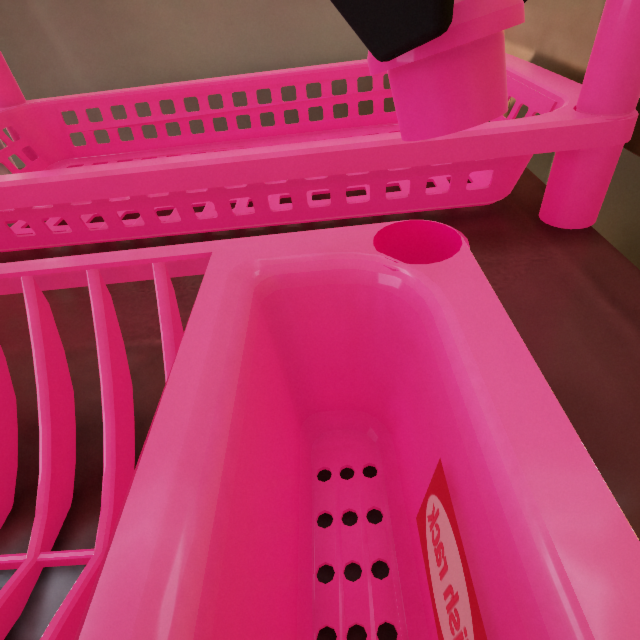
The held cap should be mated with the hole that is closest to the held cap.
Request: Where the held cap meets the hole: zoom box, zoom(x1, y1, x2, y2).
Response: zoom(250, 0, 640, 390)
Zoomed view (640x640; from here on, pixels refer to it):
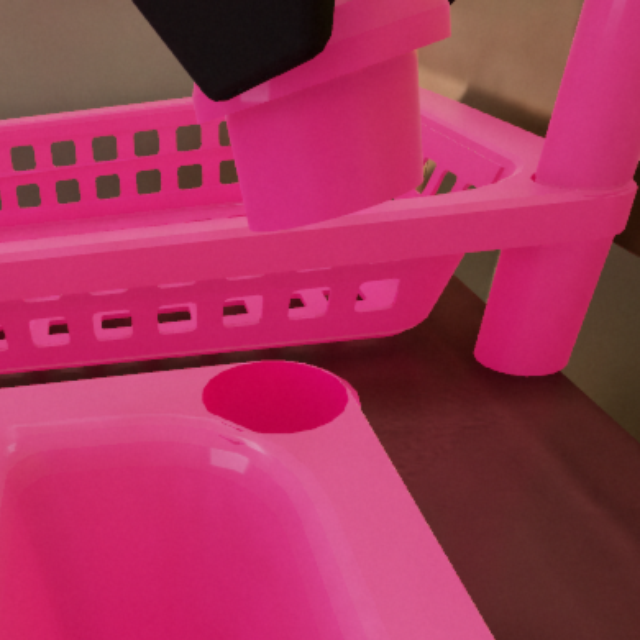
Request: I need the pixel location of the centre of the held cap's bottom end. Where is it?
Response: [332, 204]
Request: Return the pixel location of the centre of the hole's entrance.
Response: [272, 395]
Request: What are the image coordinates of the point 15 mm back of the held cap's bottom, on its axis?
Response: [314, 73]
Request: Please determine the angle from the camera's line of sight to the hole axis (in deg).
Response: 60°
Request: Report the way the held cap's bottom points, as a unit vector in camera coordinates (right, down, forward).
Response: [0.29, 0.83, 0.47]
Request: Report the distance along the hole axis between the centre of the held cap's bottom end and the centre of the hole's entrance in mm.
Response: 30.8 mm
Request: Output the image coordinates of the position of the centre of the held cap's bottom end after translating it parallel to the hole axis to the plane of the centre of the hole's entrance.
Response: [311, 406]
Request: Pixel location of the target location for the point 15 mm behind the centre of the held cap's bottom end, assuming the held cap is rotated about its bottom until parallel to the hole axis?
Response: [346, 68]
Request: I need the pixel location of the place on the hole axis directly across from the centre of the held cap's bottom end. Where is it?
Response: [284, 198]
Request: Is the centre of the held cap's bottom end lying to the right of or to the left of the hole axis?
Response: right
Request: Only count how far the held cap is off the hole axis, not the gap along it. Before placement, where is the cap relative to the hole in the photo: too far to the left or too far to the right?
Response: It's too far to the right.
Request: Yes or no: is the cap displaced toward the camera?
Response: Yes
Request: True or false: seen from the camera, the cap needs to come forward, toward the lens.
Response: False
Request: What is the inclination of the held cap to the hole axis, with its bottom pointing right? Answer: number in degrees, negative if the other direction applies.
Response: 14
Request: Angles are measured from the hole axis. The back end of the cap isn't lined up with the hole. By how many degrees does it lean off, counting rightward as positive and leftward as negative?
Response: -14°
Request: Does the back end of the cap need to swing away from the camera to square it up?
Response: No
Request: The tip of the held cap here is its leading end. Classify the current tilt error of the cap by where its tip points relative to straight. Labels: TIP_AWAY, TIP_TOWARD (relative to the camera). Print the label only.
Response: TIP_TOWARD
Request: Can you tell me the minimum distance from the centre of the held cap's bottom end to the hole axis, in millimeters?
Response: 7.1 mm
